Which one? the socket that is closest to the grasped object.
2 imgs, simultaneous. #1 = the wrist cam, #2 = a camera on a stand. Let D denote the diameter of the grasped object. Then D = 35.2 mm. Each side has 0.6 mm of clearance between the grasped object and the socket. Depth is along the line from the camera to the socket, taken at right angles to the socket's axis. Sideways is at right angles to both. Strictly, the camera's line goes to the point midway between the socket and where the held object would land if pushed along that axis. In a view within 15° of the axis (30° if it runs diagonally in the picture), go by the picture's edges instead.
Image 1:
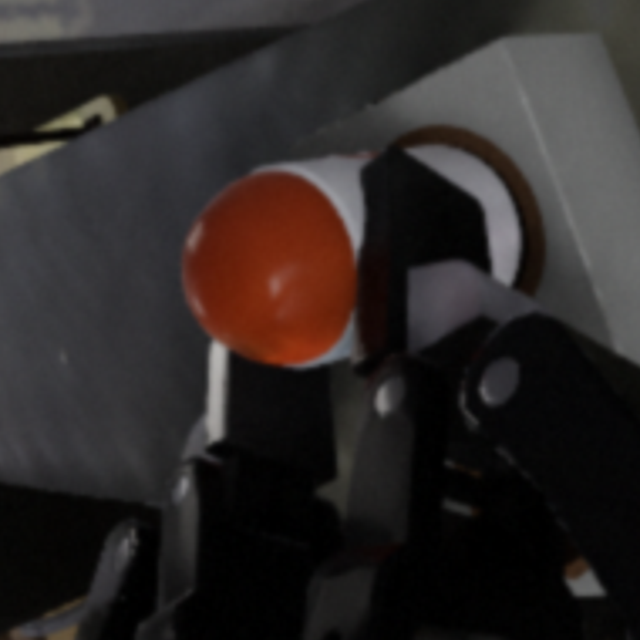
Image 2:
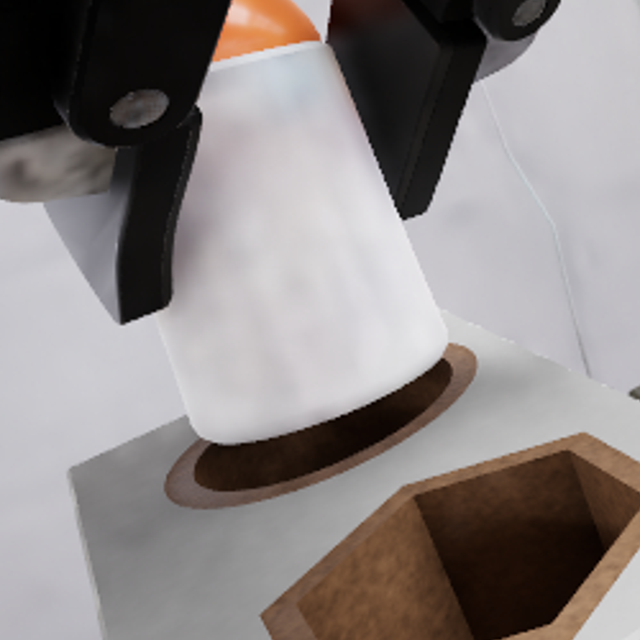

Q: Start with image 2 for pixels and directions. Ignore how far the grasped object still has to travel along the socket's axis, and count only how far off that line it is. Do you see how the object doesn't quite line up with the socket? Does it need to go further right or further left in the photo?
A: It needs to go further left.
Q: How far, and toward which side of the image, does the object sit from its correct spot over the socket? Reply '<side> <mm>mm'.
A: right 2mm
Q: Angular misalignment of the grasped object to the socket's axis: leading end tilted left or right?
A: Left
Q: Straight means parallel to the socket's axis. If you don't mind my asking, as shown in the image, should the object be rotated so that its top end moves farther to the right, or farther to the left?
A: Its top end should move 2° farther to the left.
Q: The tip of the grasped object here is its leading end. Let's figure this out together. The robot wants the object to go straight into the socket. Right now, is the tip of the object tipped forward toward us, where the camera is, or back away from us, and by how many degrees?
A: Forward toward us, 5 degrees.
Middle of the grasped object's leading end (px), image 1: (444,235)
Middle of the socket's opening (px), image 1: (445,235)
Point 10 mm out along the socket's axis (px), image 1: (416,246)
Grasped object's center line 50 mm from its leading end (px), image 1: (262,271)
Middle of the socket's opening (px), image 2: (327,415)
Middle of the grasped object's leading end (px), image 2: (330,391)
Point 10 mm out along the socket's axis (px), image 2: (299,353)
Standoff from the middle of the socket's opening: 3 mm
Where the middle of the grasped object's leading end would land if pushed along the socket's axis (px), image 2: (338,409)
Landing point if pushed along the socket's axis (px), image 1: (452,232)
